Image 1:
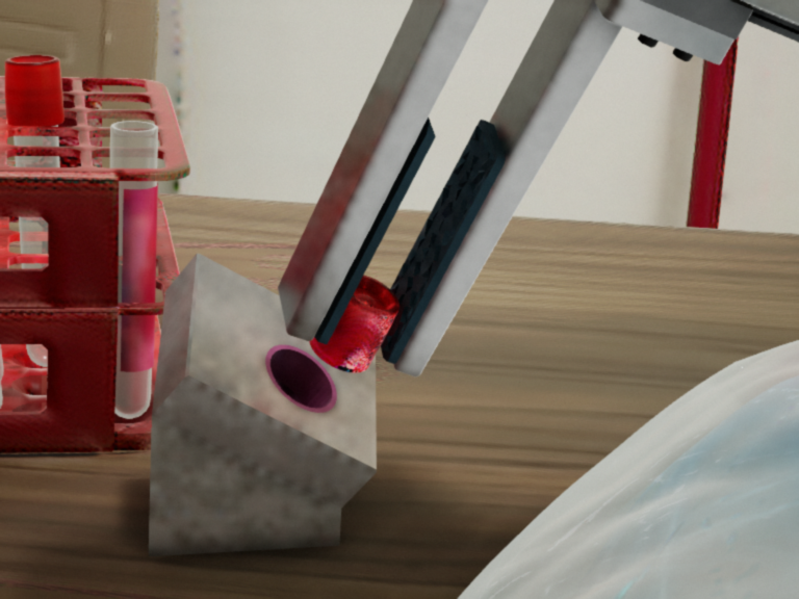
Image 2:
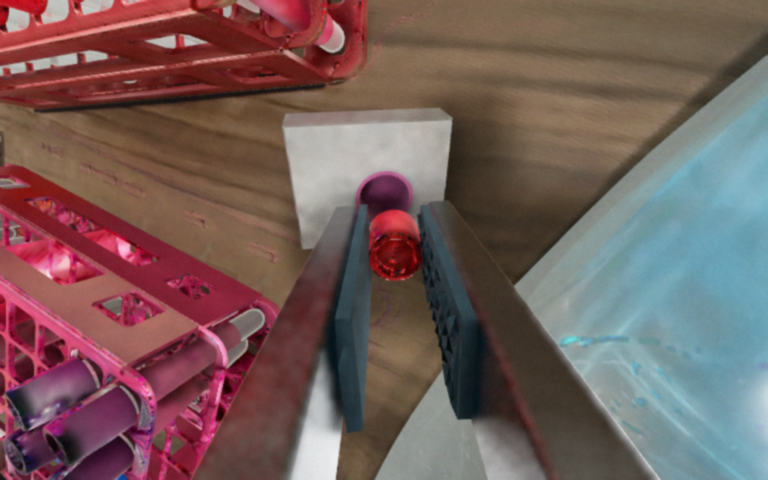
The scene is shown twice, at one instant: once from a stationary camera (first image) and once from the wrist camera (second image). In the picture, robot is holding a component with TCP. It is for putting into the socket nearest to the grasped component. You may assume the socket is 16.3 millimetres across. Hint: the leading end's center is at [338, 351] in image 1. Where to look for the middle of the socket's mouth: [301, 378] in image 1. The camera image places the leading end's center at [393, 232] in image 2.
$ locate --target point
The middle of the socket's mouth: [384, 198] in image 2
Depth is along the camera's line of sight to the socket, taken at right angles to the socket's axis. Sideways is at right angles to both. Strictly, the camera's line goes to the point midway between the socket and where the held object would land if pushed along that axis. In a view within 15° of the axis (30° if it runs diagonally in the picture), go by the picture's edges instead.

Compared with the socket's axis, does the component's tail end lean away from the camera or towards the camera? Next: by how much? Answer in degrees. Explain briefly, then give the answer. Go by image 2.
If it were straight, the component would be seen about 34° from end-on
It's seen about 24° from end-on
Its tail end leans 34 - 24 = 10° towards the camera, so its leading end points away from the camera
Final answer: Towards, 10°
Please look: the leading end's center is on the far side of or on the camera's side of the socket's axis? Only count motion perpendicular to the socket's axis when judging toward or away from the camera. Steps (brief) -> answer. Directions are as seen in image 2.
Image 2: leading end at [393, 232], socket at [384, 198]
Image 1: leading end at [338, 351], socket at [301, 378]
Let g be the gap along the axis, d the offset away from image 2's camera, and s the offset to the right in image 2
s ≈ -1.0 mm
In image 2 it looks 10.1 mm out along the axis: 0.47 g + 0.88 d + 0.01 s = 10.1
In image 1 it looks 9.6 mm out along the axis: 0.83 g - 0.41 d + 0.39 s = 9.6
Solving: g = 14.0 mm, d = 4.0 mm
Final answer: Far side
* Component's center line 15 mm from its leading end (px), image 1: [368, 297]
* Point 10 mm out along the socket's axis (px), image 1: [327, 350]
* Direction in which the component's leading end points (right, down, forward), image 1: [-0.44, 0.77, 0.46]
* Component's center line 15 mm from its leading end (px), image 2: [395, 256]
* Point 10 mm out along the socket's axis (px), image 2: [390, 213]
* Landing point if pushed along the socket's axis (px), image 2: [385, 209]
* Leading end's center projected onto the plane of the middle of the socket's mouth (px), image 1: [302, 391]
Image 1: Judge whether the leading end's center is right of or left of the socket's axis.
Right
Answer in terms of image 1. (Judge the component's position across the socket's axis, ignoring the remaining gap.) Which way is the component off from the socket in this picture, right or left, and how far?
Right, 2.1 mm
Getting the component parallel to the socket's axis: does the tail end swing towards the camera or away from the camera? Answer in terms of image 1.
Towards
